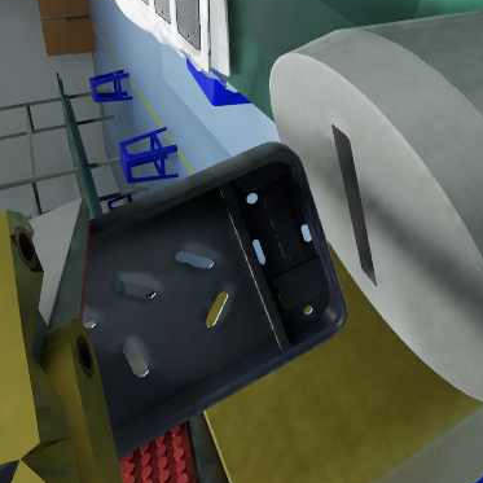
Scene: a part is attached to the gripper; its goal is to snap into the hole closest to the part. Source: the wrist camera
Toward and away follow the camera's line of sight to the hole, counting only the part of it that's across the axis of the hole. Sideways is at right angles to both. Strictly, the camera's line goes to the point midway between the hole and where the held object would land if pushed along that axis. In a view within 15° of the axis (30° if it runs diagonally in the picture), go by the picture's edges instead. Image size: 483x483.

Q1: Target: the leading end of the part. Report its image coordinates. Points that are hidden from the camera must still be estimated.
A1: (322, 233)
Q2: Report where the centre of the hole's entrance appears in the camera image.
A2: (356, 214)
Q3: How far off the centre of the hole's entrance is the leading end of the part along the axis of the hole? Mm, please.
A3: 14.4 mm
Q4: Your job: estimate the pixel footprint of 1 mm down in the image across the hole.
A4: 3.1
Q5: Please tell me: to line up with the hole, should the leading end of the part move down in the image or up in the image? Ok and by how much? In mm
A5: down, 0.5 mm
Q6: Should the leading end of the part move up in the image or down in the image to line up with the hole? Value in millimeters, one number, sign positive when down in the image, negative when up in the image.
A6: 0.5
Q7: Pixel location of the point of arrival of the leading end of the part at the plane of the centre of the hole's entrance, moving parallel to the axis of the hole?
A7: (357, 212)
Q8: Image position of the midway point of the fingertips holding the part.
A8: (106, 319)
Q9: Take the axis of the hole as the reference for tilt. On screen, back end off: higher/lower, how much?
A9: Higher, 4°
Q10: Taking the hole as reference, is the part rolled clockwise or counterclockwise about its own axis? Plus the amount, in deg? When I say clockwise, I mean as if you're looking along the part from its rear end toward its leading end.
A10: counterclockwise, 15°
